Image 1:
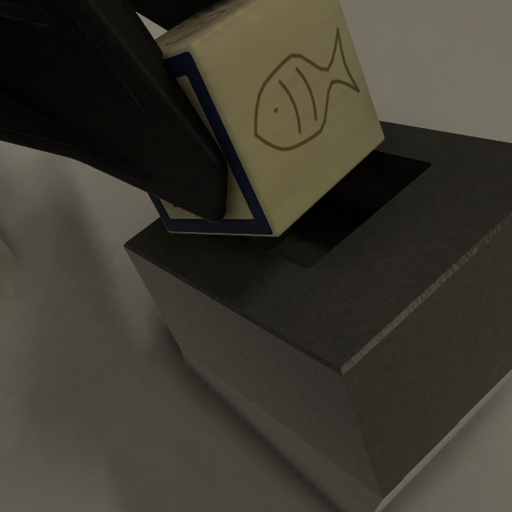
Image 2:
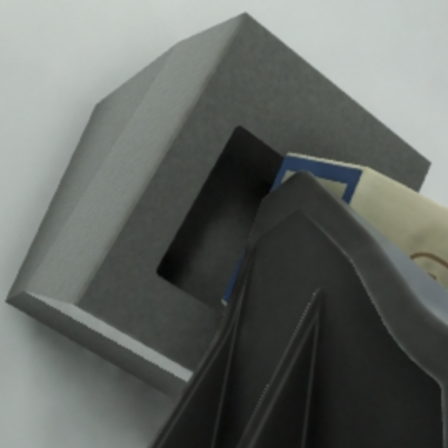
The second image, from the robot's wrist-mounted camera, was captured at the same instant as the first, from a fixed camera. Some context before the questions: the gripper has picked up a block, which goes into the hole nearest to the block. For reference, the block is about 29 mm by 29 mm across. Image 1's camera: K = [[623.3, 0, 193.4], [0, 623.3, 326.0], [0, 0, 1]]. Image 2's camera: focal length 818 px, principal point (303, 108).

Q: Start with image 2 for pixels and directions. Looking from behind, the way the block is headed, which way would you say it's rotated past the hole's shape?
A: Counterclockwise.
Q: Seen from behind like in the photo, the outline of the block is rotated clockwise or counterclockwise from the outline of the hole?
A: counterclockwise
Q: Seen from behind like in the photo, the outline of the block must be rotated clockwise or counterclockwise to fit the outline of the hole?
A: clockwise
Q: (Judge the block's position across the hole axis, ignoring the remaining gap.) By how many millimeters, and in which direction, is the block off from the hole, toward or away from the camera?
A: 8.0 mm away from the camera
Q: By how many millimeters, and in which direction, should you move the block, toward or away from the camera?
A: 8.0 mm toward the camera
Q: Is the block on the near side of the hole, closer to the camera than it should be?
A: No
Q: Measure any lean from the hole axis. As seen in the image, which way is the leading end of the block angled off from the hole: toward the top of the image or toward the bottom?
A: top
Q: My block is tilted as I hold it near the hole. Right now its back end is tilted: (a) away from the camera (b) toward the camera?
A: b
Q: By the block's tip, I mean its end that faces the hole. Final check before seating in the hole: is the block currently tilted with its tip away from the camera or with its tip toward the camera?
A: It is tilted with its tip 6° away from the camera.
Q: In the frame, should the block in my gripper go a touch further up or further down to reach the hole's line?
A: up
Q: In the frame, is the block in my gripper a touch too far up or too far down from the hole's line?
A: down
